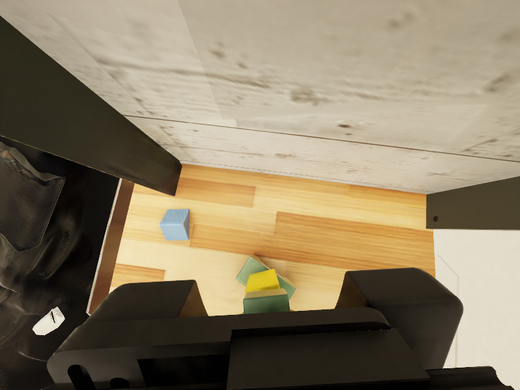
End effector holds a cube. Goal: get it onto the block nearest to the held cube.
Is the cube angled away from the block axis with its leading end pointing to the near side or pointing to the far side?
far side

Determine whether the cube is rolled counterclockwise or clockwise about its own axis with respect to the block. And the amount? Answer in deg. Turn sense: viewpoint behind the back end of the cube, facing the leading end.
clockwise, 7.8°

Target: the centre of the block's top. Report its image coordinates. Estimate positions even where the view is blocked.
(265, 306)

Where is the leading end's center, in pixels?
(266, 310)

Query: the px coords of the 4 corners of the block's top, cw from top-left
(244, 292), (278, 283), (287, 321), (252, 330)

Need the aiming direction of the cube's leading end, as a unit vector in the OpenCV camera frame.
[0.01, 0.30, 0.95]

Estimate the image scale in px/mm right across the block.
1.3

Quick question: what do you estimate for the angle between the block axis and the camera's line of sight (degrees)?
19.8°

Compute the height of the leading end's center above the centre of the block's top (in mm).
8 mm

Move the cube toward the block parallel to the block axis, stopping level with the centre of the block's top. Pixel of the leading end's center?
(266, 306)
